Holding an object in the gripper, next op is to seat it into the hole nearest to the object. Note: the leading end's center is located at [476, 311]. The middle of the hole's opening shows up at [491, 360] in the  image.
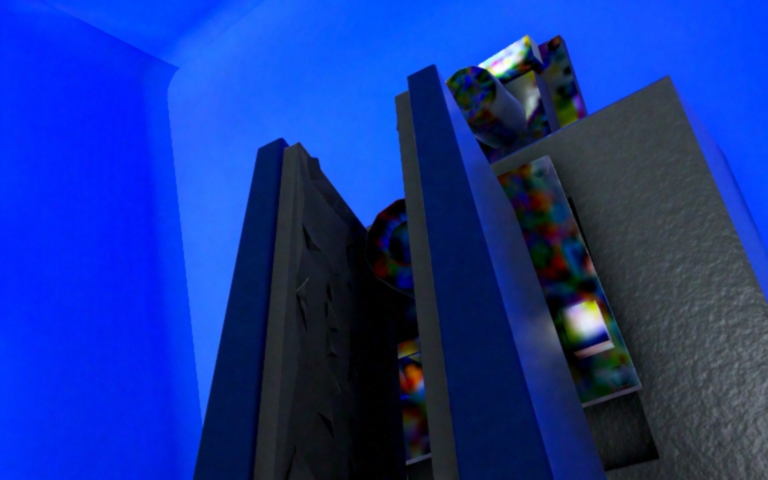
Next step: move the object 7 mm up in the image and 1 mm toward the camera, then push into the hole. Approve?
Not yet. That move goes the wrong way. Swing the object's rear end 9° down in the image and 9° away from the camera, pivoting on its leading end. Twist it 3° clockwise, as seen from its rear end. Move the object 7 mm down in the image and 1 mm toward the camera. Then push it straight in.
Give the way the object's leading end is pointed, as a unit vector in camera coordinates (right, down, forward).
[0.42, 0.34, 0.84]
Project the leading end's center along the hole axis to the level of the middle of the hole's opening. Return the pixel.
[492, 315]
